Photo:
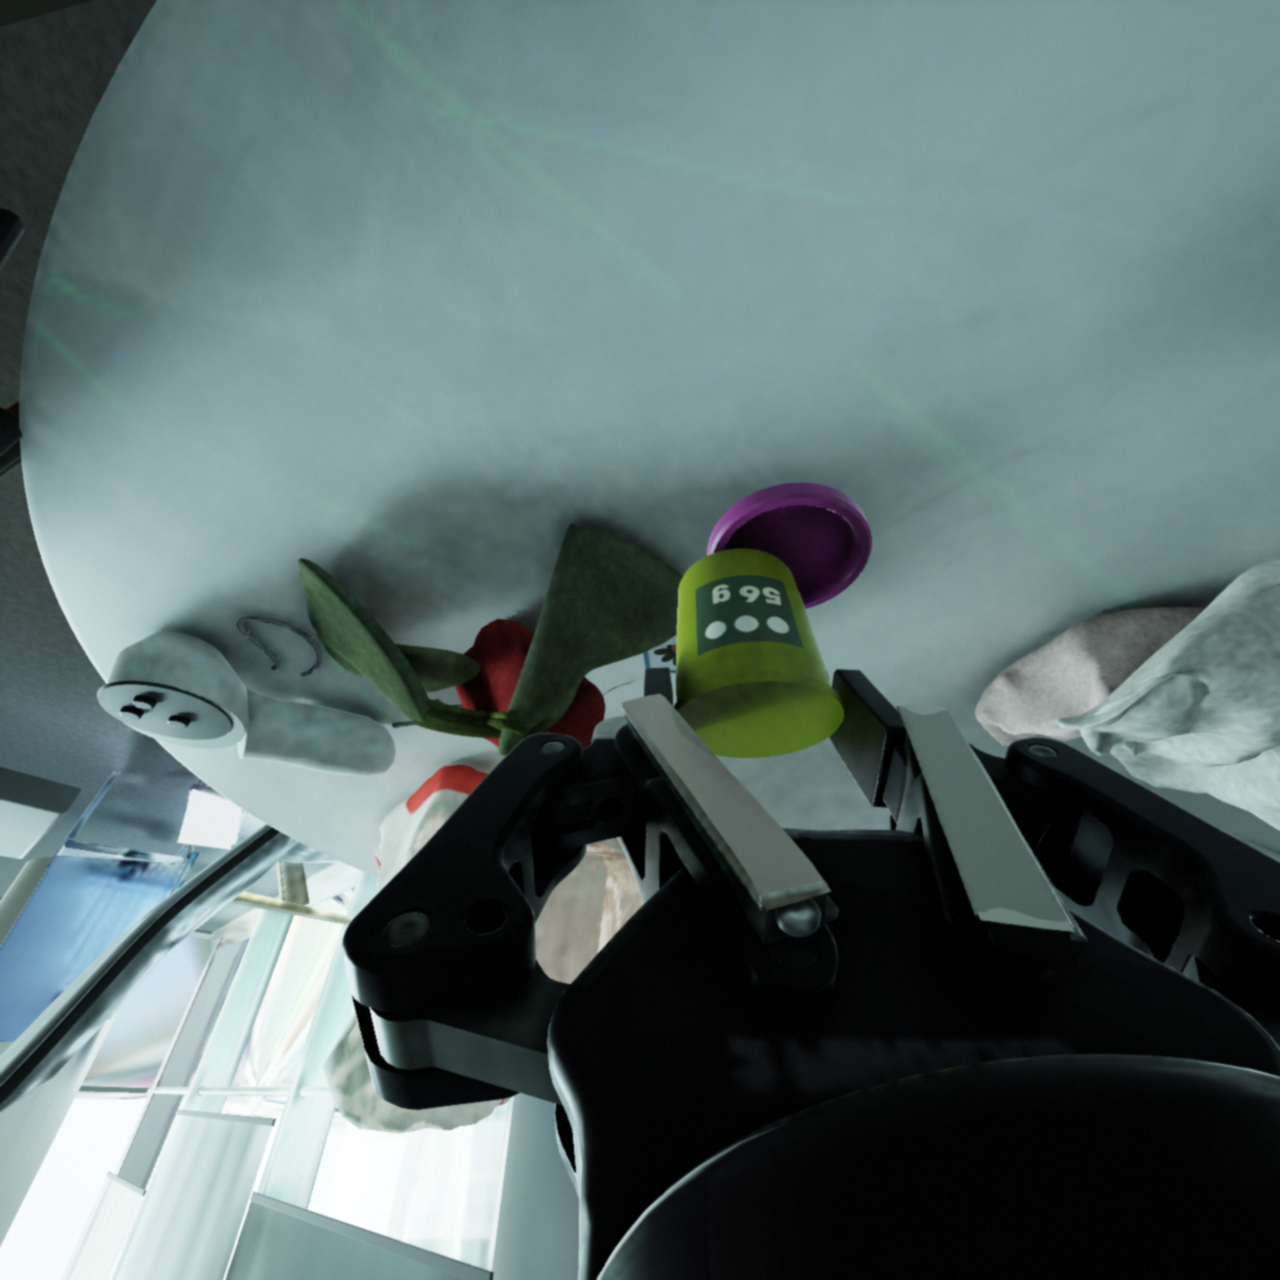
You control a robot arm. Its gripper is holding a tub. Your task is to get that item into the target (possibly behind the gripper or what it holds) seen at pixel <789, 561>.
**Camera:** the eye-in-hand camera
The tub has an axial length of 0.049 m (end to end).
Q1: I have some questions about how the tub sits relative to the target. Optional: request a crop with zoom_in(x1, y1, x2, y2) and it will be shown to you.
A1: zoom_in(570, 470, 950, 850)
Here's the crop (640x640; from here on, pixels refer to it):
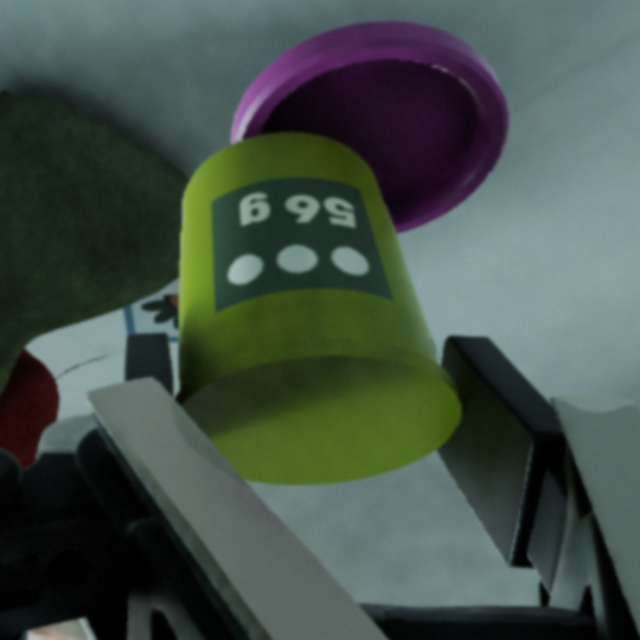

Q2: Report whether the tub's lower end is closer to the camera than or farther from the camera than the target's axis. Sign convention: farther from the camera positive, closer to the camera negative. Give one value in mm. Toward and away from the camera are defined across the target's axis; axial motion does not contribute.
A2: 5.3

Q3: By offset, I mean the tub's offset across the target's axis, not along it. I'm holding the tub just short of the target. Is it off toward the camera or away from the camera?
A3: It's off away from the camera.

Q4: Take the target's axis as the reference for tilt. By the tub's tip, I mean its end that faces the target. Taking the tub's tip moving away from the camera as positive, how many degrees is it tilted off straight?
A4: -4°
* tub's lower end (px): (278, 196)
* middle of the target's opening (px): (368, 153)
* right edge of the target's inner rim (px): (489, 133)
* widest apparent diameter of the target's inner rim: 235 px
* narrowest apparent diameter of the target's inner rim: 163 px
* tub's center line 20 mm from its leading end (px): (287, 281)
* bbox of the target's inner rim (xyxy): [254, 60, 487, 230]
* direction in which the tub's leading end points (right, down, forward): [0.01, -0.82, 0.57]
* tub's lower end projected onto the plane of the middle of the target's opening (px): (277, 188)
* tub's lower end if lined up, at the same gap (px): (370, 162)
